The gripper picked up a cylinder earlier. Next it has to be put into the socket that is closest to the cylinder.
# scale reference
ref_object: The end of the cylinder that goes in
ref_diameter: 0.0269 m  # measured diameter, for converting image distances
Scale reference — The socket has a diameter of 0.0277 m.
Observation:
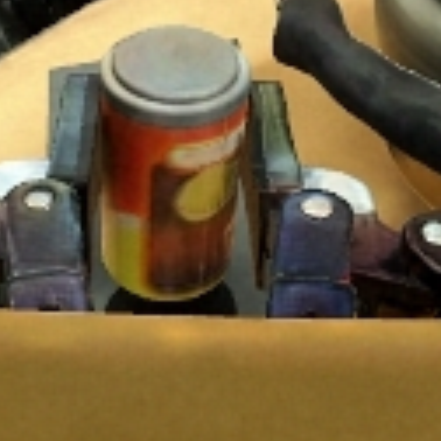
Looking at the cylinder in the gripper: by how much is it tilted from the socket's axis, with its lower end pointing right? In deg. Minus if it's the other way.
-10
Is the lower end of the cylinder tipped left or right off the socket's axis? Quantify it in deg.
left, 10°
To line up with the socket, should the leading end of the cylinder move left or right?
left
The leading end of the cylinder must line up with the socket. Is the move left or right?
left
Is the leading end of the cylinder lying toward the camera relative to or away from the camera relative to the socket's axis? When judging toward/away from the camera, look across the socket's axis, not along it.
away
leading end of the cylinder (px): x=167, y=255
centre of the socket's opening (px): x=169, y=315
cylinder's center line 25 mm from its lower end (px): x=171, y=166
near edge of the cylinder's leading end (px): x=177, y=303
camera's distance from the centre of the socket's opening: 21.9 cm
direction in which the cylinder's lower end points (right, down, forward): [-0.02, 0.75, 0.66]
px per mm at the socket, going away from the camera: 3.7
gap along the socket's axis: 4 mm
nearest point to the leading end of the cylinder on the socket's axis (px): x=166, y=303
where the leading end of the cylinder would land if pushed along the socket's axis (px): x=169, y=267
